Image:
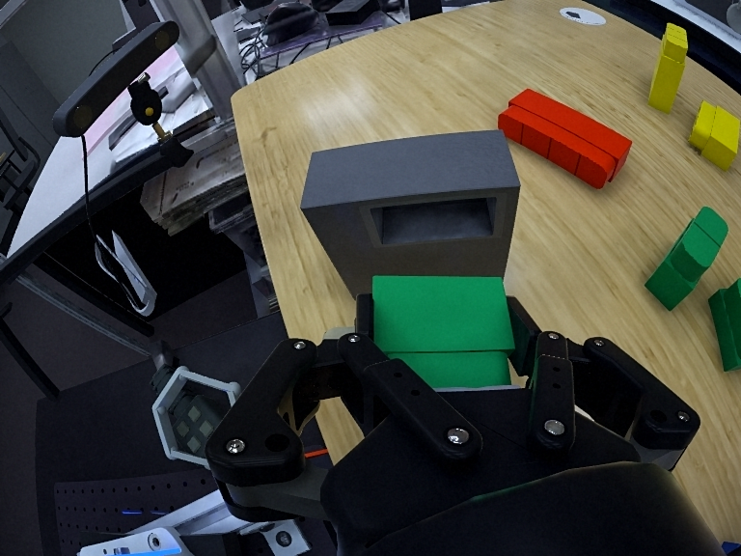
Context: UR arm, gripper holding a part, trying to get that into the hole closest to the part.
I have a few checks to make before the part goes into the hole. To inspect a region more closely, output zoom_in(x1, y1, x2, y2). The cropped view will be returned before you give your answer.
zoom_in(270, 170, 600, 500)
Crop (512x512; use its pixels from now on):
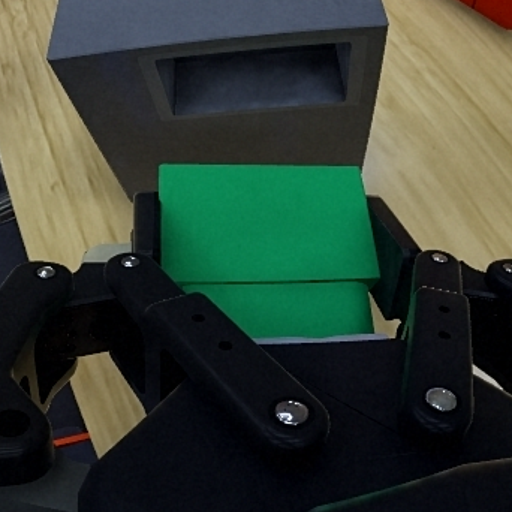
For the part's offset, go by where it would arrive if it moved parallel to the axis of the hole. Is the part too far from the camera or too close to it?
Too far from the camera, by 10.6 mm.
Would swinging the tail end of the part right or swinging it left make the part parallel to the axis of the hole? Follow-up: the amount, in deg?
Left, 3°
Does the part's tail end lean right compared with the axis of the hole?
Yes
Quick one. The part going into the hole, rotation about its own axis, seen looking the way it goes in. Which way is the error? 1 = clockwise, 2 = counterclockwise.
1
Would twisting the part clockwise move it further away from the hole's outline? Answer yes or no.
Yes
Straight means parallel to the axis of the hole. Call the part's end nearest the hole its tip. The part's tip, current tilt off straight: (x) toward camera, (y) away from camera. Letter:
y
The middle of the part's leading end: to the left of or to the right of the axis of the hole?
Left
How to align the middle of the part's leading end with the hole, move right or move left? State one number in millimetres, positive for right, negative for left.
+2.7
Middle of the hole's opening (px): (256, 81)
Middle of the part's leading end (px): (255, 191)
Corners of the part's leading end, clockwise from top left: (159, 163), (360, 165), (333, 214), (158, 214)
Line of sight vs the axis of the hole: 52°
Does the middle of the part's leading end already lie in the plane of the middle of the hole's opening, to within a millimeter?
No
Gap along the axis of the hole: 37.0 mm
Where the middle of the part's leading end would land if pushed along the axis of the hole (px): (249, 99)
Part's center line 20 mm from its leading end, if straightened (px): (257, 249)
